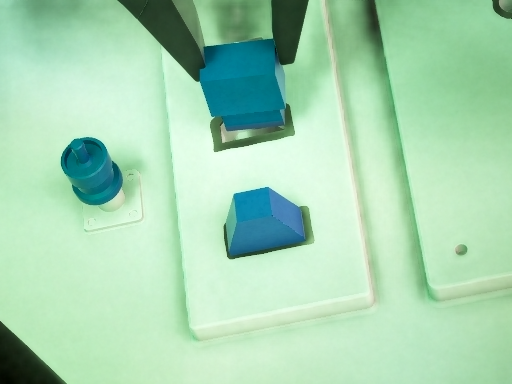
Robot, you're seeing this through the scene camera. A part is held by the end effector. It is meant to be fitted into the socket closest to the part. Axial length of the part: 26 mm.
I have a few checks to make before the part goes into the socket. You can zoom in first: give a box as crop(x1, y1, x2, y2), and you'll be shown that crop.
crop(200, 40, 340, 180)
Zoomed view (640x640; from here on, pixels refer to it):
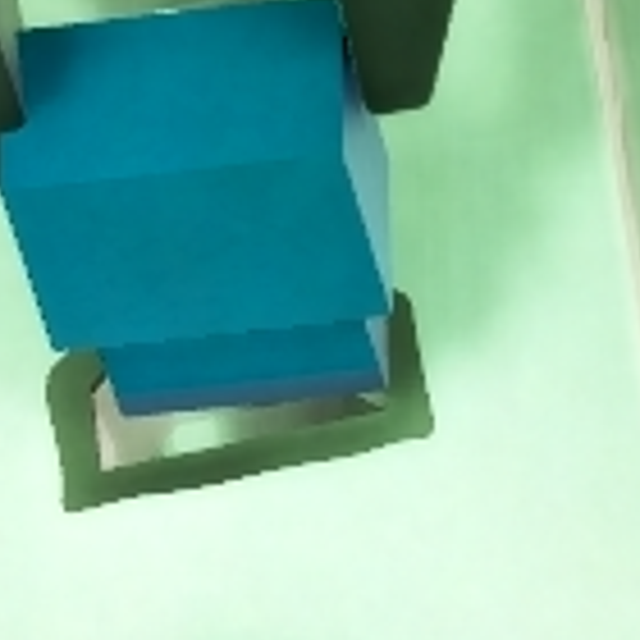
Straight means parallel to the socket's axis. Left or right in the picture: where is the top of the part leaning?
Right
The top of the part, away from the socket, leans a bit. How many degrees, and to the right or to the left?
2° to the right
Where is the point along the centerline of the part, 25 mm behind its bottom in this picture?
(175, 106)
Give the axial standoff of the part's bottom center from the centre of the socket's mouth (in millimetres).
2 mm
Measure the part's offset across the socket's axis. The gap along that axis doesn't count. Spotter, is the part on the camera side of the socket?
Yes
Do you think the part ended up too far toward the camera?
Yes
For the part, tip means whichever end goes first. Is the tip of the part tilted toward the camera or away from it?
toward
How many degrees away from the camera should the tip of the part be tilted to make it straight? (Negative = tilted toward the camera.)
3°
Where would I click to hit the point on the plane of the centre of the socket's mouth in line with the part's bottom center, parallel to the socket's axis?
(262, 374)
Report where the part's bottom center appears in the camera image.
(254, 353)
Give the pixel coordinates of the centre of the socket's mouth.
(234, 375)
